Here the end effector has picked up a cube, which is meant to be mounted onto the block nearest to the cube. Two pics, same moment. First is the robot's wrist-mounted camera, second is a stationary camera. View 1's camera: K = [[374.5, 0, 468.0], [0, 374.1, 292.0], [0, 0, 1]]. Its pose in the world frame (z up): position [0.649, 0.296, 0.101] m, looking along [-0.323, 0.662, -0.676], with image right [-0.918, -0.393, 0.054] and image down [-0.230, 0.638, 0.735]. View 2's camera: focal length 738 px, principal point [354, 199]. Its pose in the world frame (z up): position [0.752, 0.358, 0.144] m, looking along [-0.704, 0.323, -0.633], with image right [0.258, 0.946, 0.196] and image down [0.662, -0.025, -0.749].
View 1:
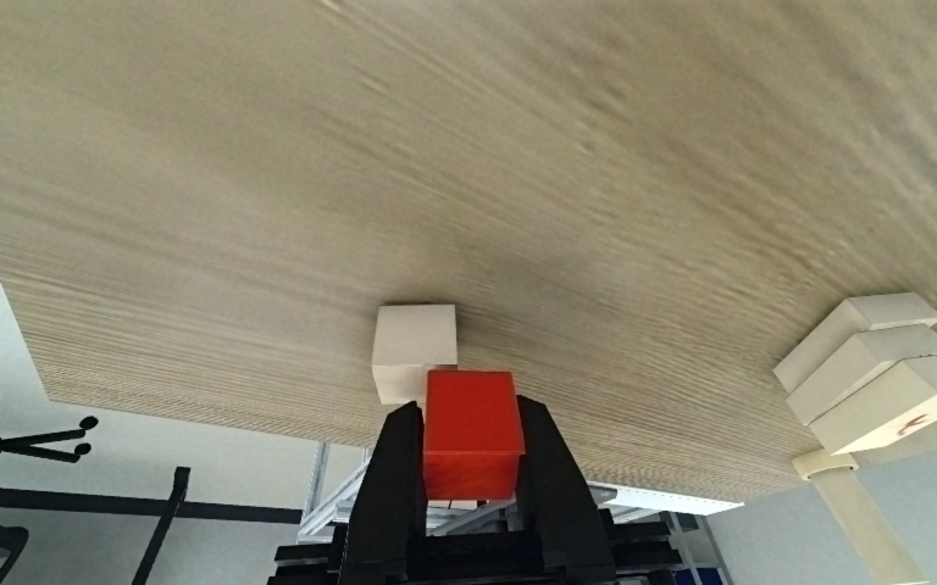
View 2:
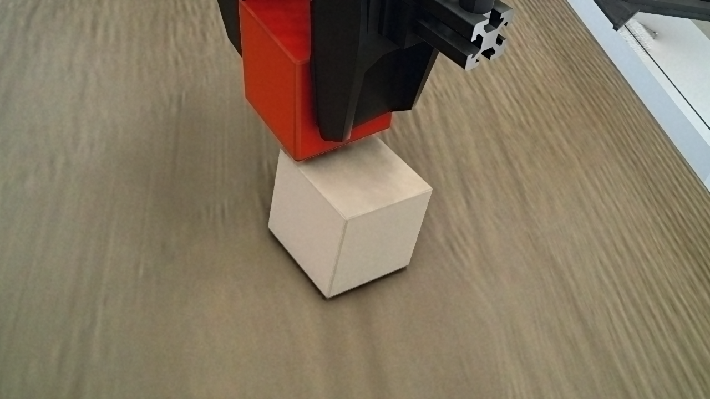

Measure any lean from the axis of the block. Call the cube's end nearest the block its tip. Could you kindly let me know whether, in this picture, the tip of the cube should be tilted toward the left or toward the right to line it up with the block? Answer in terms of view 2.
The tip should be tilted toward the left.
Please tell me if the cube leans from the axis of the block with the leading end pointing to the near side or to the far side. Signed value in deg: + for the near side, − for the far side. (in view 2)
-8
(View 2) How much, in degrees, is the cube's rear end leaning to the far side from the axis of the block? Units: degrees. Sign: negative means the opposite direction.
-8
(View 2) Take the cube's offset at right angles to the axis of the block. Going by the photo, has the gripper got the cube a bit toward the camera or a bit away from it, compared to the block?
A bit away from the camera, 12.8 mm.
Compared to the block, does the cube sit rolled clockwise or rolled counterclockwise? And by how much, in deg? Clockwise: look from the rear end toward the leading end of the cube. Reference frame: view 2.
Clockwise, 4 degrees
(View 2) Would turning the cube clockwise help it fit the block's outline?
No.
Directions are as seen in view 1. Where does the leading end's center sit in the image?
[466, 396]
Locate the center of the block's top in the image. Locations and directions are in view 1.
[417, 386]
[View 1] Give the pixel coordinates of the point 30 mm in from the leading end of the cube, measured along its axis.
[470, 477]
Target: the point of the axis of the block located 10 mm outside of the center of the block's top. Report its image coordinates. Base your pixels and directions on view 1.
[416, 411]
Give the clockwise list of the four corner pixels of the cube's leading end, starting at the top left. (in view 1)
[427, 368], [512, 370], [500, 420], [425, 418]
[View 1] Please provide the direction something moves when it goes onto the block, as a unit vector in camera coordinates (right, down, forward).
[-0.05, -0.73, 0.68]
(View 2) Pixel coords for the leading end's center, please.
[316, 112]
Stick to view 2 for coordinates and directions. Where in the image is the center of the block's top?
[356, 167]
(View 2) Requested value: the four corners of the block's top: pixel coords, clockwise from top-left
[278, 145], [364, 123], [434, 188], [346, 219]
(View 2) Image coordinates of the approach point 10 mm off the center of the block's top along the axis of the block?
[364, 136]
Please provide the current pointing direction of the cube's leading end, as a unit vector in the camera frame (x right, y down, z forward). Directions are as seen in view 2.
[-0.05, 0.68, 0.73]
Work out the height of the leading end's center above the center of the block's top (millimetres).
5.3 mm
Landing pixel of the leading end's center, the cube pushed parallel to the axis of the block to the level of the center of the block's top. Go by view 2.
[313, 128]
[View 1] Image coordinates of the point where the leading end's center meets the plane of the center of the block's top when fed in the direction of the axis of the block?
[465, 383]
